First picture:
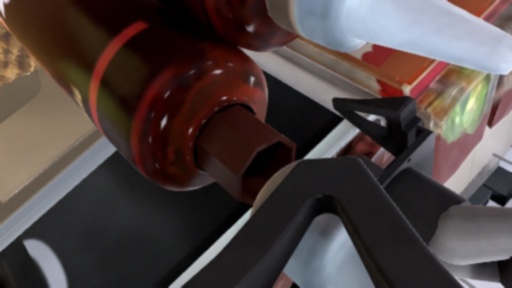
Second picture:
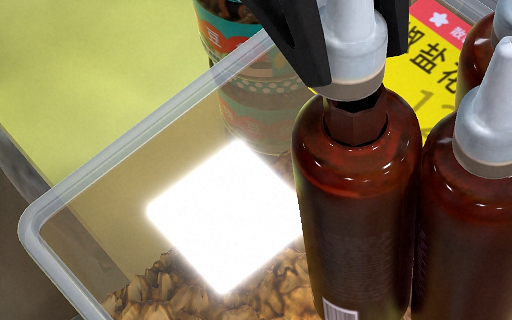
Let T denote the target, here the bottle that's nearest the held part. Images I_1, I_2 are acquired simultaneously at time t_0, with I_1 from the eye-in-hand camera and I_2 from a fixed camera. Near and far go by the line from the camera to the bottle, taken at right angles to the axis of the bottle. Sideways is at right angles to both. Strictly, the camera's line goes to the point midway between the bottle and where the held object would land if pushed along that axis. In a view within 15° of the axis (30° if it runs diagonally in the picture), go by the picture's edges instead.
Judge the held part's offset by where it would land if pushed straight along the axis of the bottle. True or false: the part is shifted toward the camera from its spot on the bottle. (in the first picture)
False
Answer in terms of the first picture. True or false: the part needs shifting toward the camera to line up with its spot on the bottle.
True
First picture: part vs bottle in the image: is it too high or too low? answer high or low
low
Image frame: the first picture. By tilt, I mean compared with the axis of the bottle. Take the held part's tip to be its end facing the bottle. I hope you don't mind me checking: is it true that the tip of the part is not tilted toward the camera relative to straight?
Yes
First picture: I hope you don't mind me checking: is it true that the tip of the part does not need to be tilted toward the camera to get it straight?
No
